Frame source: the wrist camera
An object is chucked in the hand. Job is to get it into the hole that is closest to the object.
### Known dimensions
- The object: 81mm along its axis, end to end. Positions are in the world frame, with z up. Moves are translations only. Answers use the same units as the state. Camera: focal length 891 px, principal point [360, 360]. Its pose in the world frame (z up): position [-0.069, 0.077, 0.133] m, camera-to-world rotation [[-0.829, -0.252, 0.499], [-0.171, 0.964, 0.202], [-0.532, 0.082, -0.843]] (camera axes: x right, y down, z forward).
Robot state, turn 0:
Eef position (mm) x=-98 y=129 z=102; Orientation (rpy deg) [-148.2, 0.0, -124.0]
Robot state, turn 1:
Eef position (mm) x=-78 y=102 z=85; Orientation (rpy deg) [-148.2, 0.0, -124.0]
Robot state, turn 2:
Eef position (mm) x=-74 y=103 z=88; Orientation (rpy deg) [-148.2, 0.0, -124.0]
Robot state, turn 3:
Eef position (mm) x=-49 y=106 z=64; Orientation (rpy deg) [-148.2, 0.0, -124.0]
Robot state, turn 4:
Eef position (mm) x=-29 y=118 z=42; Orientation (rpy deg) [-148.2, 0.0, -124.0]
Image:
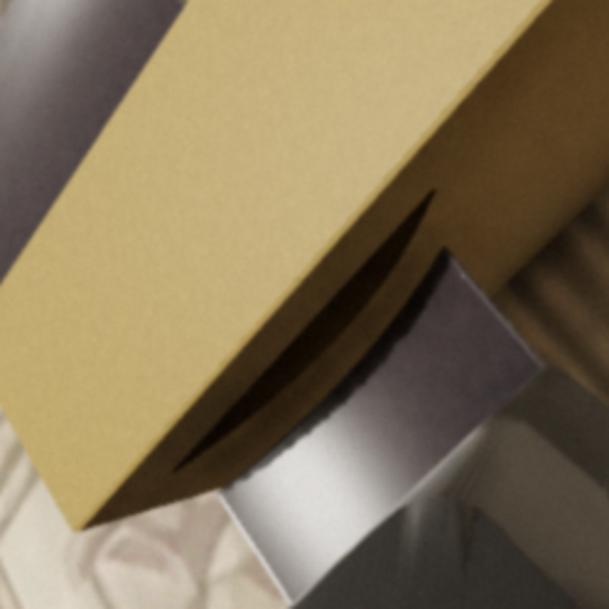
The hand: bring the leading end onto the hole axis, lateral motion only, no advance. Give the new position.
x=-31 y=115 z=47
